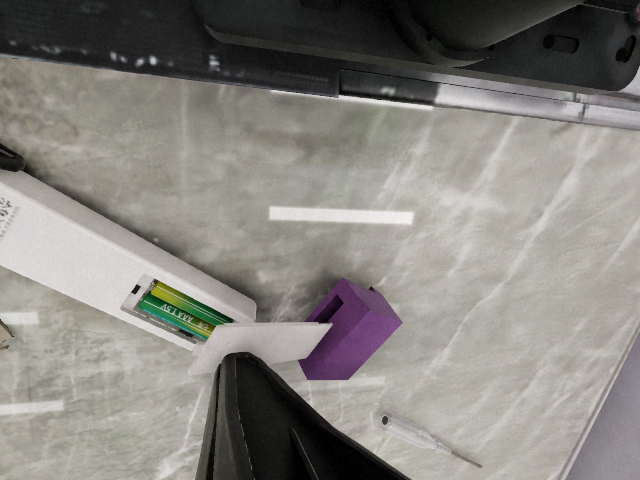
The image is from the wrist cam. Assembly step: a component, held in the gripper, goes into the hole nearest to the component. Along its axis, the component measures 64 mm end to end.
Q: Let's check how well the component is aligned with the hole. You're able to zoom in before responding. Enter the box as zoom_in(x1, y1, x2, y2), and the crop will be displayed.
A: zoom_in(120, 200, 390, 470)
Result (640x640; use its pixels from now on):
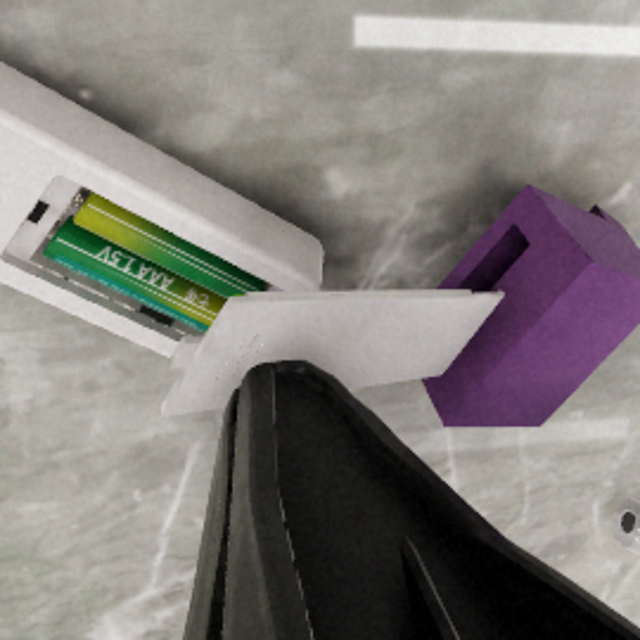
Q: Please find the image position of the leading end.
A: (473, 333)
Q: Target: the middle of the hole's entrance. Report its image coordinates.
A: (481, 279)
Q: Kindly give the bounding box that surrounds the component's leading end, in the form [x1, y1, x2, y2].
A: [442, 290, 506, 374]
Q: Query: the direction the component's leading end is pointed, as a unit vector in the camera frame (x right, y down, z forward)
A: [0.65, 0.21, 0.73]
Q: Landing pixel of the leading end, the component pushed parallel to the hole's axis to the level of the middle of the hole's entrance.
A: (481, 334)
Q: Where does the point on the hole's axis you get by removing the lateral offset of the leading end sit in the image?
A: (474, 277)
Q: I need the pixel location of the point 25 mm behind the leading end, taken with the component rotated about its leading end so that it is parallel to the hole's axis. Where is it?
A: (389, 319)
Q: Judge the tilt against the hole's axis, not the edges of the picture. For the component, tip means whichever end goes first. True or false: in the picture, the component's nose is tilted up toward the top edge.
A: True
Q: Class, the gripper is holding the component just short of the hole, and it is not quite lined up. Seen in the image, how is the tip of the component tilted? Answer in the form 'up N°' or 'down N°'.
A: up 9°
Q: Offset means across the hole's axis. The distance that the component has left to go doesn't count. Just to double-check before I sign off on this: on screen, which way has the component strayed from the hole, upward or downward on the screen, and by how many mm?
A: Downward, 11.2 mm
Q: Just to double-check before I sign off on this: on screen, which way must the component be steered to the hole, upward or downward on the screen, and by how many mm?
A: Upward, 11.2 mm
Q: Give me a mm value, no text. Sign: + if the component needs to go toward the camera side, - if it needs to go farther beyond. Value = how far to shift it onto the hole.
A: -2.8
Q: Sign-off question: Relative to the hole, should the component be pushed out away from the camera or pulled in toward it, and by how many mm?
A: Out away from the camera, 2.8 mm
